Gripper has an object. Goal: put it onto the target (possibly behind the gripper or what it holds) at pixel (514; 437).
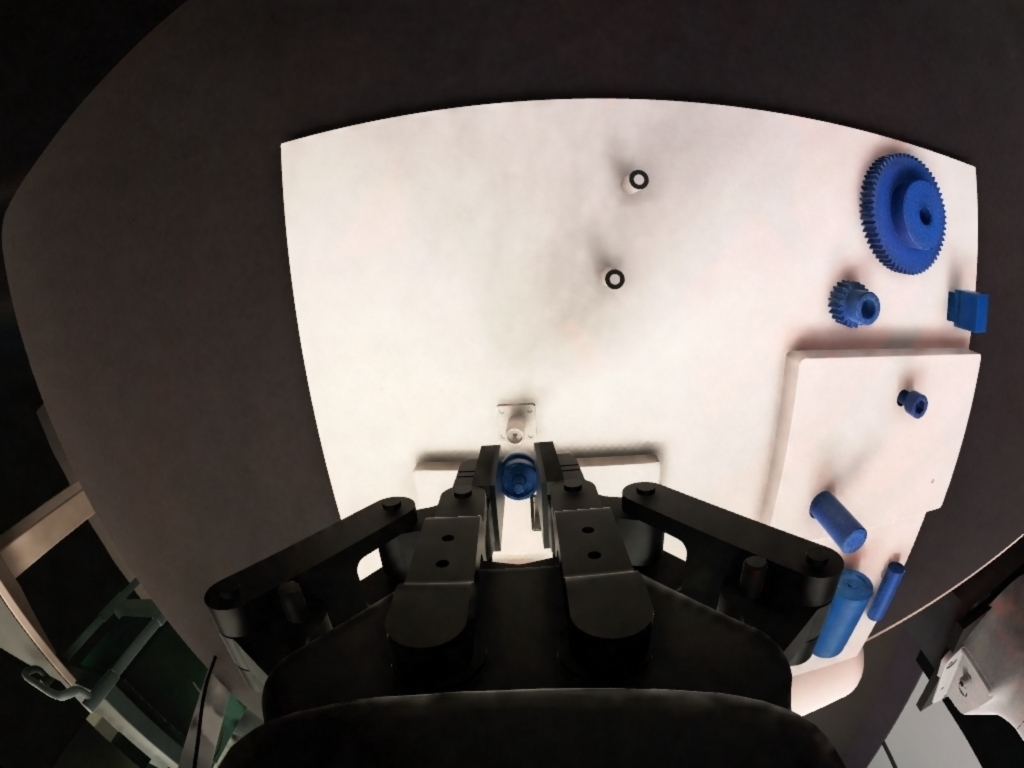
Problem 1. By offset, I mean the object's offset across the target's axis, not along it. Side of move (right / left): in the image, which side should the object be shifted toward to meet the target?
Left
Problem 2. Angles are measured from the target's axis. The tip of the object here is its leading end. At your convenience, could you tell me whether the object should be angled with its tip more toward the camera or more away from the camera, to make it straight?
Toward
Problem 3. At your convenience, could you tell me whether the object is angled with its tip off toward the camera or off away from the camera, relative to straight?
Away
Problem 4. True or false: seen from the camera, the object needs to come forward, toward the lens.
True
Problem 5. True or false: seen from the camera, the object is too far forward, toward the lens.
False
